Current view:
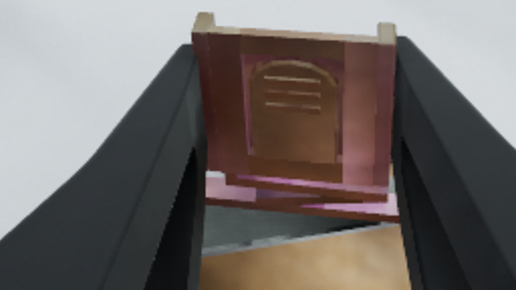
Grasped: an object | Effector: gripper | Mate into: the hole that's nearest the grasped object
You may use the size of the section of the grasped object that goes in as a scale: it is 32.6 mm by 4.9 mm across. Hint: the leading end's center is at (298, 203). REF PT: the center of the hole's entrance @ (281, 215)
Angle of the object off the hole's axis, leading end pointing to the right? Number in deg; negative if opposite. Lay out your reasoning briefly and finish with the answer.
Leading end at (298, 203)
30 mm back along its center line: (294, 60)
If it were straight, that would be at (293, 60)
The difference has a component of 0.8 px to the right
At about 6.9 px/mm, that's 0.8 / 6.9 = 0.1 mm
Its tail end leans asin(0.1 / 30) = 0° that way
Answer: 0

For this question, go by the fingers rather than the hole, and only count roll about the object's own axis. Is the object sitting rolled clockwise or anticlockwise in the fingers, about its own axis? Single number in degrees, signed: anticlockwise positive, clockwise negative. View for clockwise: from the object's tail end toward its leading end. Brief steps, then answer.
Across its leading end, its midline runs from (201, 194) to (399, 212)
Square in the fingers, that would run from (198, 206) to (397, 200)
So it's rolled about 8° clockwise
Answer: -8

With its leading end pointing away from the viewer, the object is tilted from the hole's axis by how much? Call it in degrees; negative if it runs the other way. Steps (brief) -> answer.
Leading end at (298, 203)
30 mm back along its center line: (294, 60)
If it were straight, that would be at (293, 60)
The difference has a component of 0.1 px toward the viewer
At about 4.72 px/mm, that's 0.1 / 4.72 = 0.0 mm
Its tail end leans asin(0.0 / 30) = 0° that way
Answer: 0

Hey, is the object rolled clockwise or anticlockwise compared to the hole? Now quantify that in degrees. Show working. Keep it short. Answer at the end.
Across its leading end, its midline runs from (201, 194) to (399, 212)
Matched to the hole, that would run from (198, 218) to (394, 188)
So it's rolled about 16° clockwise
Answer: 16° clockwise

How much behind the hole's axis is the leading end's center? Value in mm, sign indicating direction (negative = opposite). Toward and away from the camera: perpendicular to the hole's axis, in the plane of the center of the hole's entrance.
-0.3
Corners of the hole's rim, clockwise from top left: (170, 209), (380, 177), (396, 222), (170, 258)
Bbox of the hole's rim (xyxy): [170, 177, 396, 258]
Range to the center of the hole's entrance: 12.9 cm
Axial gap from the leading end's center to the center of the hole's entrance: 3.2 mm
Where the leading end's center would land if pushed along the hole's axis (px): (298, 216)
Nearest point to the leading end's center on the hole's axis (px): (280, 202)
